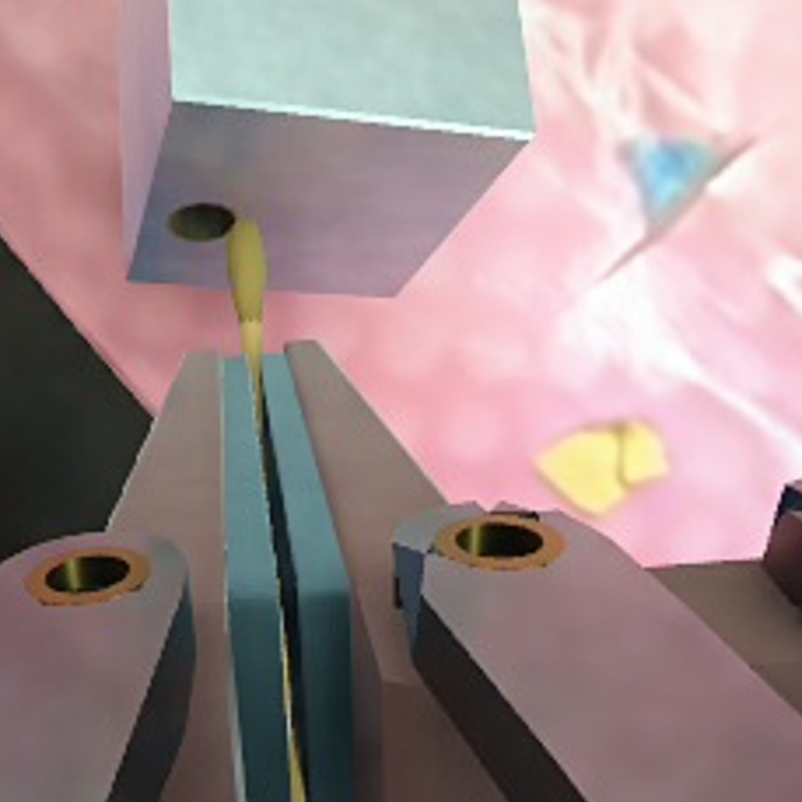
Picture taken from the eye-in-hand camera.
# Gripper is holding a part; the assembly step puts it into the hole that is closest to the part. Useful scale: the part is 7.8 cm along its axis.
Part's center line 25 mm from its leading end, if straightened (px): x=255, y=408
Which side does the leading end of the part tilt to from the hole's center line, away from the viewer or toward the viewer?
Toward
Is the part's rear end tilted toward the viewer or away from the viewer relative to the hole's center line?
Away
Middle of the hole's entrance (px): x=202, y=222
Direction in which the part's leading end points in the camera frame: [-0.07, -0.99, 0.07]
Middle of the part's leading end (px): x=242, y=220
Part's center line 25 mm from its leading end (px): x=257, y=415
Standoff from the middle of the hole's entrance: 1.8 mm
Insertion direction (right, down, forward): [-0.06, -0.98, 0.20]
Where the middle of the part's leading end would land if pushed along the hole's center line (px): x=242, y=207
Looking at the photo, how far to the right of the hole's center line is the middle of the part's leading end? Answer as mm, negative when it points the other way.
+5.2
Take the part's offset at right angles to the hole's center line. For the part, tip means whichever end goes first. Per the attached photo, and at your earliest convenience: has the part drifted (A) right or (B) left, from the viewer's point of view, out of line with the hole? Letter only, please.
A
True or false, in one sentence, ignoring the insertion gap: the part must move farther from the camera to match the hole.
True, it must move farther from the camera.
